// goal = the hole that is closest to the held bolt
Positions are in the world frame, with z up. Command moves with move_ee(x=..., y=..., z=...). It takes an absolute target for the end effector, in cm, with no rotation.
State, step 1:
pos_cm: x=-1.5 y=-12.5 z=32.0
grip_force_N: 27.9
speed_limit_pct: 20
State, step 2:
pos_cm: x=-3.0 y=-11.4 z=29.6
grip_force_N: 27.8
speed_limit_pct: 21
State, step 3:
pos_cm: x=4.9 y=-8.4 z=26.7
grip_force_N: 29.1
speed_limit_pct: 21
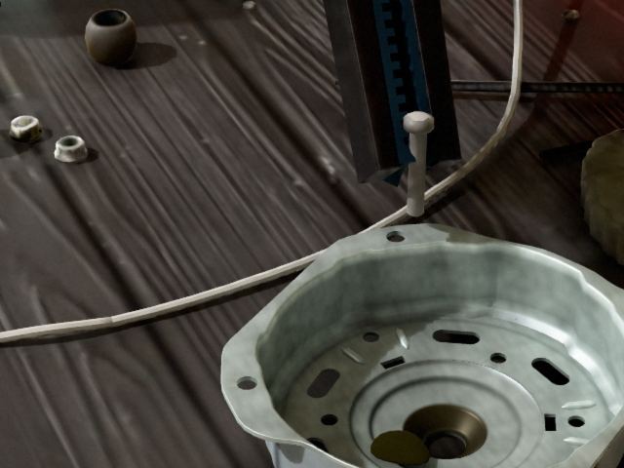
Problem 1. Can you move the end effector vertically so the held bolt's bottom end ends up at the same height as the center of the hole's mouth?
move_ee(x=4.9, y=-8.4, z=25.9)
